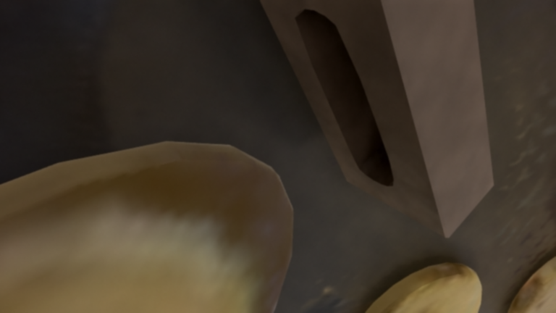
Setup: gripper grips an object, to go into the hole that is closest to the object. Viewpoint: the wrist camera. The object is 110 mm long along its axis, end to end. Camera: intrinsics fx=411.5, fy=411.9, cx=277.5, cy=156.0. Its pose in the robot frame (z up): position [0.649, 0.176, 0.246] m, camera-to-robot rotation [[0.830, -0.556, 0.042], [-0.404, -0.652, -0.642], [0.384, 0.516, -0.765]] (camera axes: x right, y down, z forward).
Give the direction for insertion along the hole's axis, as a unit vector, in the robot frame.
[0.97, 0.00, -0.25]
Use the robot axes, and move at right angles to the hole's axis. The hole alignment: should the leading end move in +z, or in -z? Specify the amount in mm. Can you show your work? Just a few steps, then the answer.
Move down in the image ≈ -0.4 mm, along [0.18, -0.72, 0.68]
Move away from the camera ≈ 1.7 mm, along [-0.18, -0.70, -0.69]
z: -0.4 × 0.68 + 1.7 × -0.69 = -1.4 mm
Answer: -z, 1.4 mm
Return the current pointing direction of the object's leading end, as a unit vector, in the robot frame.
[0.91, -0.14, -0.39]
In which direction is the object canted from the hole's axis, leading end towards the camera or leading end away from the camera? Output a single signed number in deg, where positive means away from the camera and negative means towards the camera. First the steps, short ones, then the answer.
If it were straight, the object would be seen about 79° from end-on
It's seen about 68° from end-on
Its tail end leans 79 - 68 = 11° towards the camera, so its leading end points away from the camera
Answer: 11
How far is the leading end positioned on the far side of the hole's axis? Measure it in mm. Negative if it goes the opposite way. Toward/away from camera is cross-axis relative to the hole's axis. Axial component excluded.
-1.7
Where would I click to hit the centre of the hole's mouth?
[351, 112]
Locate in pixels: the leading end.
[279, 185]
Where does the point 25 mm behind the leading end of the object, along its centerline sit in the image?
[165, 298]
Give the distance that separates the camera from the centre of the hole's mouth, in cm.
7.8 cm
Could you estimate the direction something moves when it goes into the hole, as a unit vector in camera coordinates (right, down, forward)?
[0.71, -0.67, 0.23]
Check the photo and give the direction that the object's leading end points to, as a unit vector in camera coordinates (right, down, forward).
[0.66, -0.62, 0.43]
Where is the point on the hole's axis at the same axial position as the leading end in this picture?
[275, 185]
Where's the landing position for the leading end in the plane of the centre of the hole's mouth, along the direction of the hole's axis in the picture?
[355, 111]
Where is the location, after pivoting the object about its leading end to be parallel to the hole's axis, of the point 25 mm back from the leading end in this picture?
[166, 295]
